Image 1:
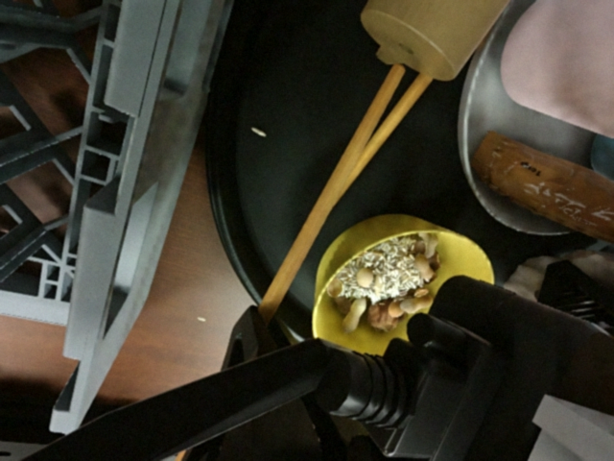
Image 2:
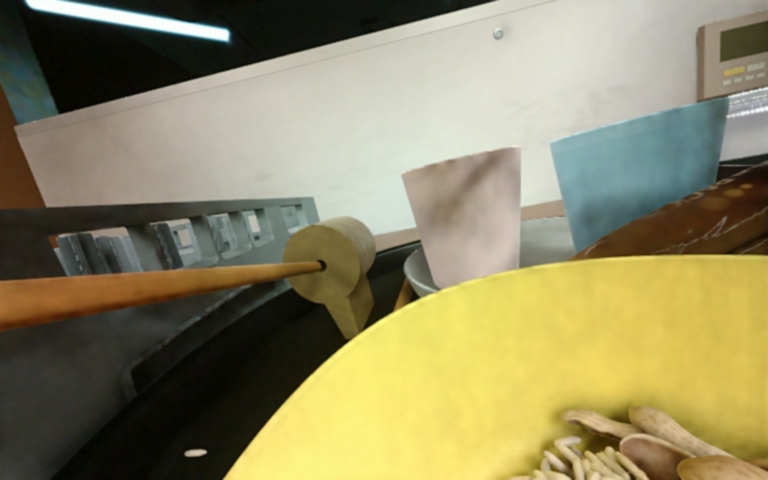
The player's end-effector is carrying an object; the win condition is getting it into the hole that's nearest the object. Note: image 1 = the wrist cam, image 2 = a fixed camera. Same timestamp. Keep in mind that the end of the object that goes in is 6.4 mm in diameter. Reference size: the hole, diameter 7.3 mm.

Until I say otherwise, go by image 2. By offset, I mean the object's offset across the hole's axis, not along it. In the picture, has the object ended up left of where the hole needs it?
No

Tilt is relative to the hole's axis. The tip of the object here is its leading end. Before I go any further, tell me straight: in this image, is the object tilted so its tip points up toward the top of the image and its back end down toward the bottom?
No

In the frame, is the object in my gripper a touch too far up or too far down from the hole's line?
up

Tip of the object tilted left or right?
Right

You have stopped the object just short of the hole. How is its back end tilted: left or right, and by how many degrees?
Left, 4°
